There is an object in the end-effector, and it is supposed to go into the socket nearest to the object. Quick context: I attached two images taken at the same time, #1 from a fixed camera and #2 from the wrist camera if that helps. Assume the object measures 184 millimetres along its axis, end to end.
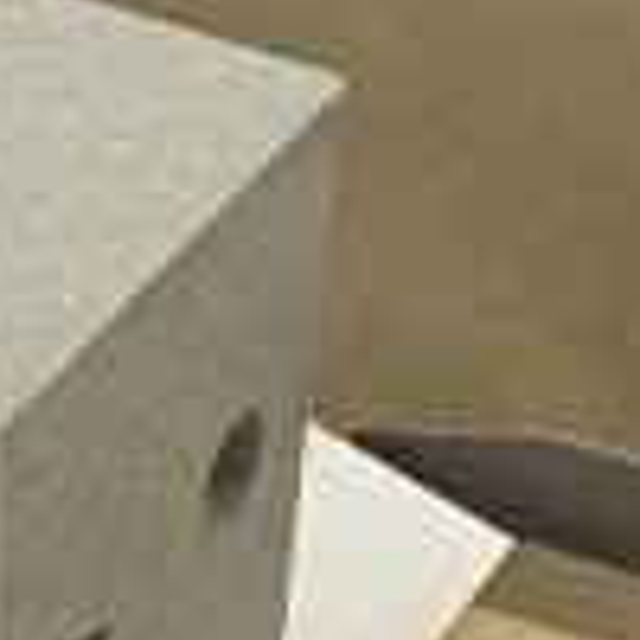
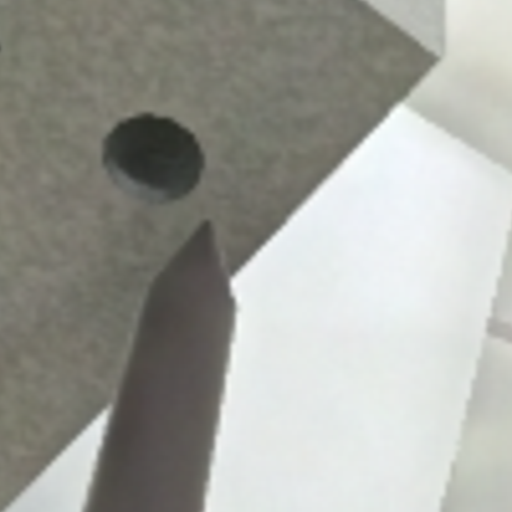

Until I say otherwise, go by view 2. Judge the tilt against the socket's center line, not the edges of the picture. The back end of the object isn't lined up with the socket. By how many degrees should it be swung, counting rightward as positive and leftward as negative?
-2°

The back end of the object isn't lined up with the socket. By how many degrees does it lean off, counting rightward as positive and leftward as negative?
+2°

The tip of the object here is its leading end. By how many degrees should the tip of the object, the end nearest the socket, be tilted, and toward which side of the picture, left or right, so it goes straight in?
2° to the right

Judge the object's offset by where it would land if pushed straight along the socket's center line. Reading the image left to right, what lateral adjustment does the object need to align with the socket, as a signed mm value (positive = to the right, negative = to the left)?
-7 mm

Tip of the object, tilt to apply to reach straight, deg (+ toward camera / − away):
3°

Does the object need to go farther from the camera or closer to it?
Closer to the camera, by 1 mm.
